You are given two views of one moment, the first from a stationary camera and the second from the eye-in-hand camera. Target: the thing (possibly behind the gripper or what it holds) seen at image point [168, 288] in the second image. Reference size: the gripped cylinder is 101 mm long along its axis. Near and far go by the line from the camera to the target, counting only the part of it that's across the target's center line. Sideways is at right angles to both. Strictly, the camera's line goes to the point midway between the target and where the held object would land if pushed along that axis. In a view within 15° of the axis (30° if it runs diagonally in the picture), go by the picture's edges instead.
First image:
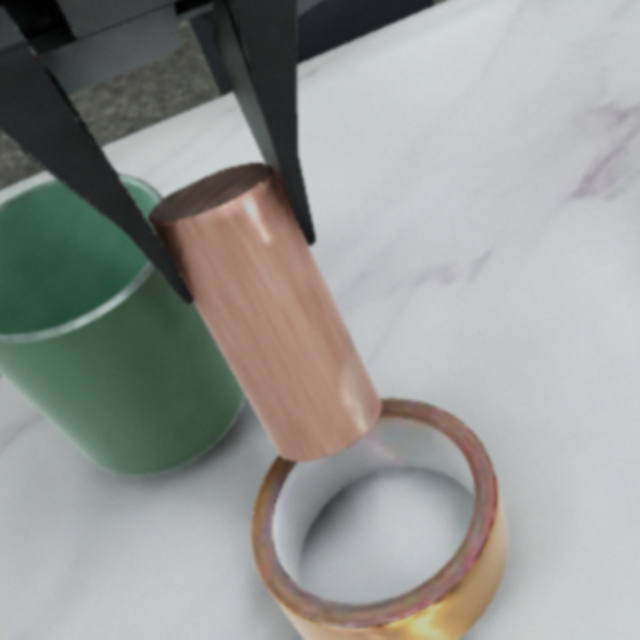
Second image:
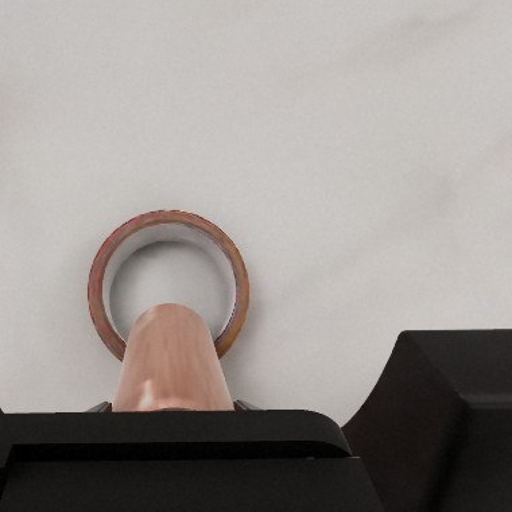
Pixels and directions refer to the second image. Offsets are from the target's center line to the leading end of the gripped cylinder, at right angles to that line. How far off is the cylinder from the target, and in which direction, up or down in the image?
31 mm down
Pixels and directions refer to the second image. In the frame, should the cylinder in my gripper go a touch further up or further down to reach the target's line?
up
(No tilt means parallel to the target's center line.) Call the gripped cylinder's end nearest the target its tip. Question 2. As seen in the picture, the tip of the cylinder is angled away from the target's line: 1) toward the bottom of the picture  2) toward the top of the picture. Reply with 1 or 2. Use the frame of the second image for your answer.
2
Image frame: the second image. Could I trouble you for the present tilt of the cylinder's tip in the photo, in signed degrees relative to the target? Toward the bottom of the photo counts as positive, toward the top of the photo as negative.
-22°
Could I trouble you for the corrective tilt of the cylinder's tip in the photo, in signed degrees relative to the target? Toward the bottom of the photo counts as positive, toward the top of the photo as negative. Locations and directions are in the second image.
+22°
